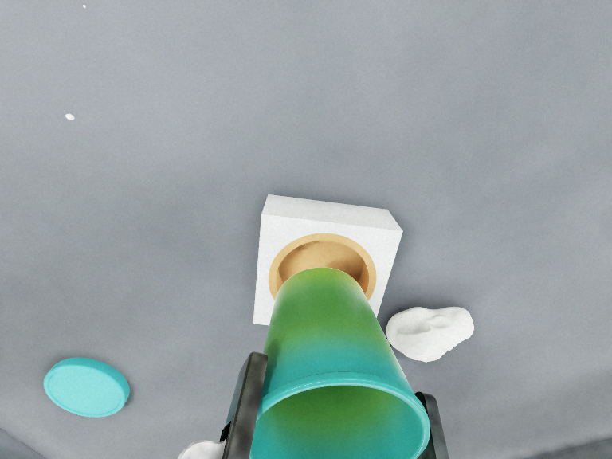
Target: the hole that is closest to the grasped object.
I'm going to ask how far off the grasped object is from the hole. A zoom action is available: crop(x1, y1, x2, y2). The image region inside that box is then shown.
crop(150, 109, 500, 459)
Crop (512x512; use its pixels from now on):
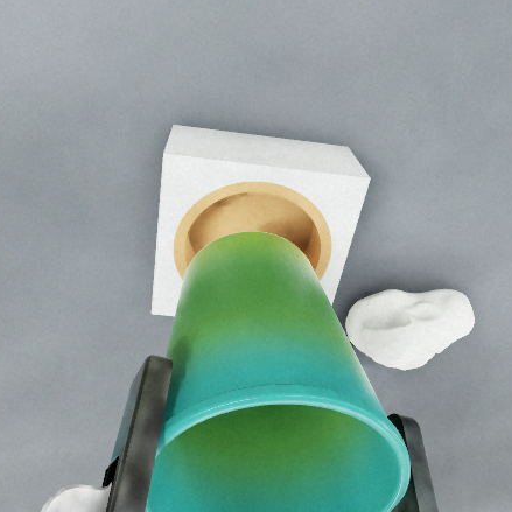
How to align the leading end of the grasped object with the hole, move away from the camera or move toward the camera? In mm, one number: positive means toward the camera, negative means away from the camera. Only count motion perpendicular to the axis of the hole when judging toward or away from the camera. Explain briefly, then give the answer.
Leading end at [248, 283], hole at [252, 252]
Gap along the axis ≈ 18.9 mm
Pushed straight in, it lands at [246, 255]
Its miss has a component of 2.7 px away from the camera
Scale that way ≈ 1.88 px/mm
Offset = 2.7 / 1.88 = 1.4 mm
So: 1.4
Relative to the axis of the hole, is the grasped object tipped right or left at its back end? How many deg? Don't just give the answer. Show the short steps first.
Leading end at [248, 283]
50 mm back along its center line: [261, 394]
If it were straight, that would be at [256, 394]
The difference has a component of 4.2 px right
At about 3.39 px/mm, that's 4.2 / 3.39 = 1.2 mm
Its back end leans asin(1.2 / 50) = 1° that way, so its leading end points left
So: 1 deg right
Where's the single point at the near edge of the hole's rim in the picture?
[247, 192]
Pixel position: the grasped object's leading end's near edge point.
[243, 229]
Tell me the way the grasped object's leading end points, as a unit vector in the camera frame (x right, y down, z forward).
[-0.03, -0.43, 0.90]
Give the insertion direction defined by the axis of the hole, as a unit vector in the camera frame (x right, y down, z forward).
[-0.01, -0.43, 0.90]
